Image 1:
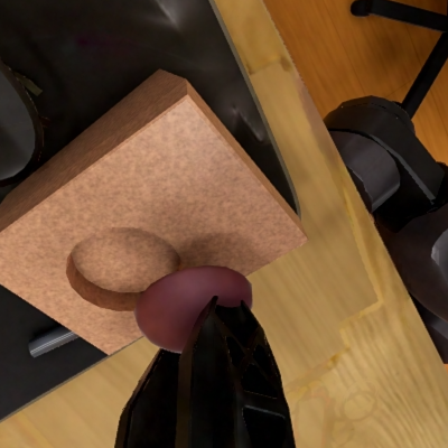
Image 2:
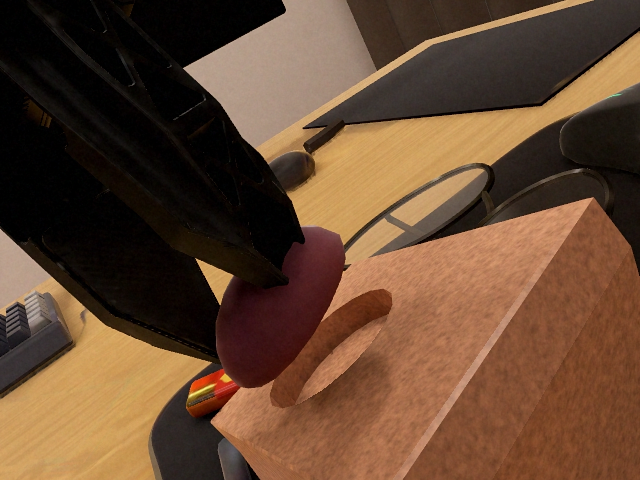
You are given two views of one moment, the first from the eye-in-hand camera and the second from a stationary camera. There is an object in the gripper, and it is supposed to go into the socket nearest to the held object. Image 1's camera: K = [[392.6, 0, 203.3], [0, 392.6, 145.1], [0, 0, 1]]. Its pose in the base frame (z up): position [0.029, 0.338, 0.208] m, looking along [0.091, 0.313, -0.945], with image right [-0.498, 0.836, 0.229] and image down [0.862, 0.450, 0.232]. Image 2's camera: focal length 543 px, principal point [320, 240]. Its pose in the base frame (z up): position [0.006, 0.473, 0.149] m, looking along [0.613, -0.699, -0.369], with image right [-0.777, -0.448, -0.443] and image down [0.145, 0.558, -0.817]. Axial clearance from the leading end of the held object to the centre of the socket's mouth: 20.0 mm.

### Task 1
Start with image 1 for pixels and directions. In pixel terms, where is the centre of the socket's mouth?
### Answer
[125, 272]
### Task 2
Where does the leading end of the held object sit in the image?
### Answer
[193, 296]
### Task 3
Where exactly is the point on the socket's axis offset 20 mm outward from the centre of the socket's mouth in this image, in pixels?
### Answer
[119, 316]
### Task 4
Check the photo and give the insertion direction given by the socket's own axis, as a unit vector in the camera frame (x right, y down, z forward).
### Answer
[-0.07, -0.48, 0.88]
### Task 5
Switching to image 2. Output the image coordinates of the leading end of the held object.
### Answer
[295, 311]
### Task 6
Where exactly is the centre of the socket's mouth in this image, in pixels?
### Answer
[329, 344]
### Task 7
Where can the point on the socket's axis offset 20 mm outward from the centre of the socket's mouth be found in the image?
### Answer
[281, 293]
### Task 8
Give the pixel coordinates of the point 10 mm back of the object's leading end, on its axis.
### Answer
[258, 288]
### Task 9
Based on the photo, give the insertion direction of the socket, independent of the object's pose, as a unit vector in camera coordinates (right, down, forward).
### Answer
[0.65, 0.74, 0.17]
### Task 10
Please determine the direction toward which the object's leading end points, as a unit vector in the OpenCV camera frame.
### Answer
[0.80, 0.54, 0.25]
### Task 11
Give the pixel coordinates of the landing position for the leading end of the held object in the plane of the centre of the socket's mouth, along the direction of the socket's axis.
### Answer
[352, 373]
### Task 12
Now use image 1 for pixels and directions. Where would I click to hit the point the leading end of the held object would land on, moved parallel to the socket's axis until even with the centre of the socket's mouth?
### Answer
[190, 253]
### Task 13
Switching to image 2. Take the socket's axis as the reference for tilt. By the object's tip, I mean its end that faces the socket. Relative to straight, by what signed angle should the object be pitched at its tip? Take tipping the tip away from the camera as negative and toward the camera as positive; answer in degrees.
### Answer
+3°
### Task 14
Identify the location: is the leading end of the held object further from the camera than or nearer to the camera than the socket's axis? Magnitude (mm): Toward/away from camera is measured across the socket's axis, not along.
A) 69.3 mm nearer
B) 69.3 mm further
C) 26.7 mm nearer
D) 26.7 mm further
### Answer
C
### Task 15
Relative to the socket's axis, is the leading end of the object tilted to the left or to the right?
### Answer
right
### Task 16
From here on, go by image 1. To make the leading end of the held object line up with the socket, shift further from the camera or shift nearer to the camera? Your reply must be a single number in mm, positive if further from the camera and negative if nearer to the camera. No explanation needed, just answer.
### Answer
10.2
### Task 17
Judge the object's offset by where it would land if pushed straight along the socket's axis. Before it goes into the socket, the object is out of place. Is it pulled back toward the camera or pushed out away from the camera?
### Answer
Pulled back
